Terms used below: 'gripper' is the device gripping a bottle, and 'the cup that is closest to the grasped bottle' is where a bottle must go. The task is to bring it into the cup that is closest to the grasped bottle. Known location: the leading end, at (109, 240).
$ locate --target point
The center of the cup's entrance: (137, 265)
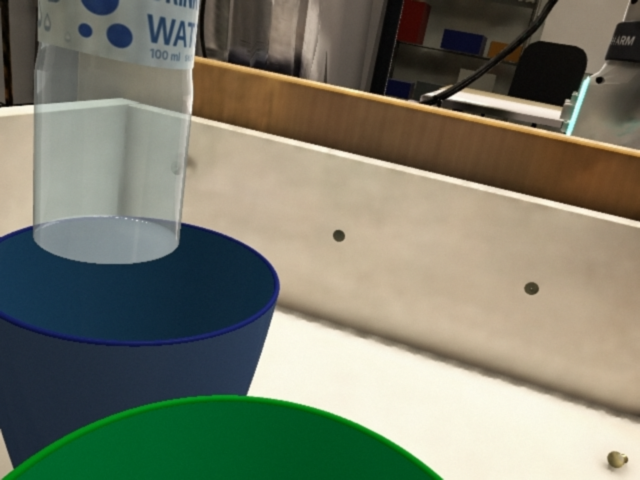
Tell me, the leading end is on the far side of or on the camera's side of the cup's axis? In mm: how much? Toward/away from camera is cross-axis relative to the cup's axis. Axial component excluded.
far side, 9.1 mm
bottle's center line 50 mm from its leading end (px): (118, 53)
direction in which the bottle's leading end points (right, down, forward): [-0.17, 0.93, 0.32]

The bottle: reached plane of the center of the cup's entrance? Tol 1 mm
no
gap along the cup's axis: 3.1 mm
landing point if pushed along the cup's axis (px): (108, 250)
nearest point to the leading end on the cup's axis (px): (138, 254)
